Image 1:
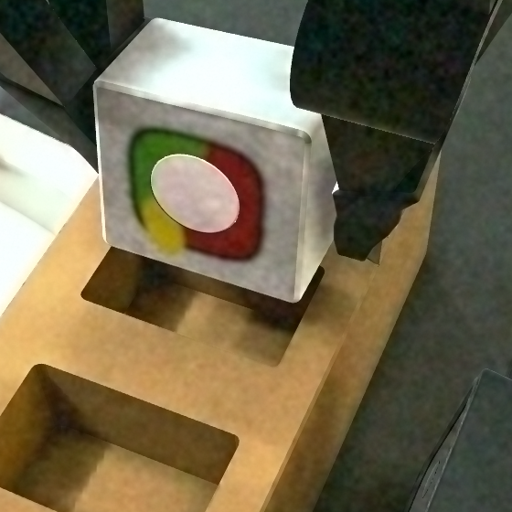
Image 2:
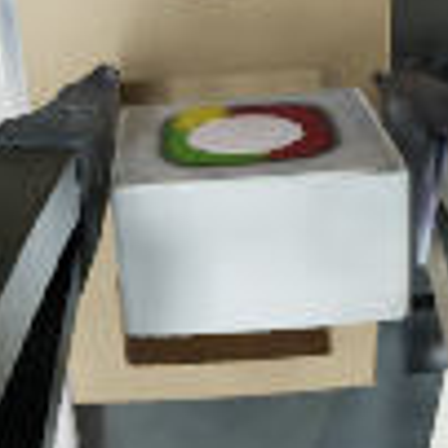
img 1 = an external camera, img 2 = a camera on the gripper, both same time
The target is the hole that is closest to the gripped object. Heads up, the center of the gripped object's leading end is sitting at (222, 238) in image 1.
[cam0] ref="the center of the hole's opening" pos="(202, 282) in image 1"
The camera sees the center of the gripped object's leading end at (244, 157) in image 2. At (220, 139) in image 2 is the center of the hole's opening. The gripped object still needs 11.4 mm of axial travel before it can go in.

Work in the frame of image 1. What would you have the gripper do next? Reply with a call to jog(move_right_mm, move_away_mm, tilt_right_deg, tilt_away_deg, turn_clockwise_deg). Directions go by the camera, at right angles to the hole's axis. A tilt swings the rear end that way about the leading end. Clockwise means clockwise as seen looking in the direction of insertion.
jog(-4.3, -0.8, -4, -8, 1)
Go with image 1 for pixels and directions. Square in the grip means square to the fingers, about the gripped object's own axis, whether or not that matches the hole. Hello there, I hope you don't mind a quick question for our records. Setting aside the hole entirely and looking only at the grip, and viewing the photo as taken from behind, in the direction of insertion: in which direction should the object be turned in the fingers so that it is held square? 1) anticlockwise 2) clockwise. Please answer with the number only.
2
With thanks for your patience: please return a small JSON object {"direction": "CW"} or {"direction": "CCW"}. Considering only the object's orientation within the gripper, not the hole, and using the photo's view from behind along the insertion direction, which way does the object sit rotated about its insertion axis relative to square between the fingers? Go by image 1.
{"direction": "CCW"}
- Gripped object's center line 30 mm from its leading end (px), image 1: (223, 101)
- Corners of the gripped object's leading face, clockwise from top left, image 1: (154, 177), (340, 231), (298, 307), (101, 246)
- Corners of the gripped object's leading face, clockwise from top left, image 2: (119, 103), (360, 85), (363, 206), (131, 225)
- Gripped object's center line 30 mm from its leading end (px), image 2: (258, 238)
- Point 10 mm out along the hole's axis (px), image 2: (223, 169)
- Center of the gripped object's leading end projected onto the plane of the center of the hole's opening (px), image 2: (239, 124)
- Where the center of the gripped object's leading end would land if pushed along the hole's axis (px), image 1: (225, 277)
